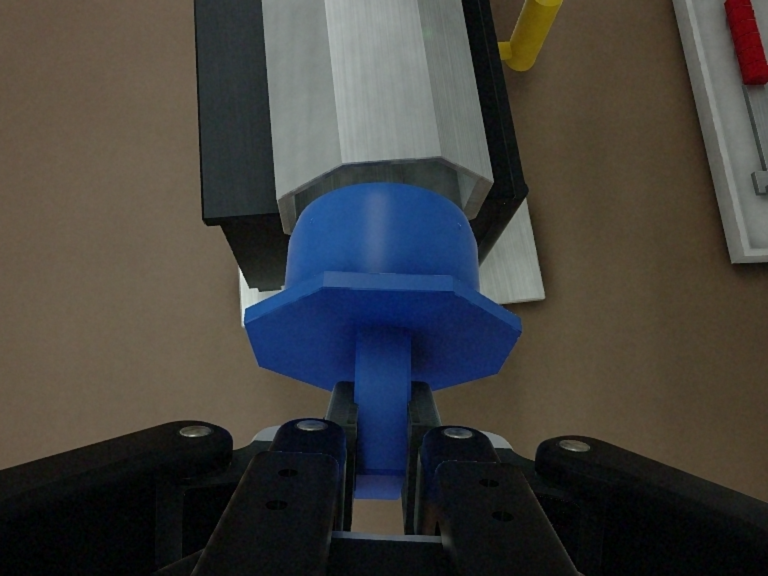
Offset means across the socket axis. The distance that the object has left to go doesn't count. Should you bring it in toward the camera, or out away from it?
Out away from it

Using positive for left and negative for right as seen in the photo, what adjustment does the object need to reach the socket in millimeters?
-1.1 mm

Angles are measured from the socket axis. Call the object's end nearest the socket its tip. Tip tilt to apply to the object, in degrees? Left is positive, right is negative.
+7°

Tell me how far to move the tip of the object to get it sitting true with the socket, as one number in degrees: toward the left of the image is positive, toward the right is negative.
7°

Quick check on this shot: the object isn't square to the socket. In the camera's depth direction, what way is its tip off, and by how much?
Away from the camera, 12°

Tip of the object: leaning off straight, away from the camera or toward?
Away
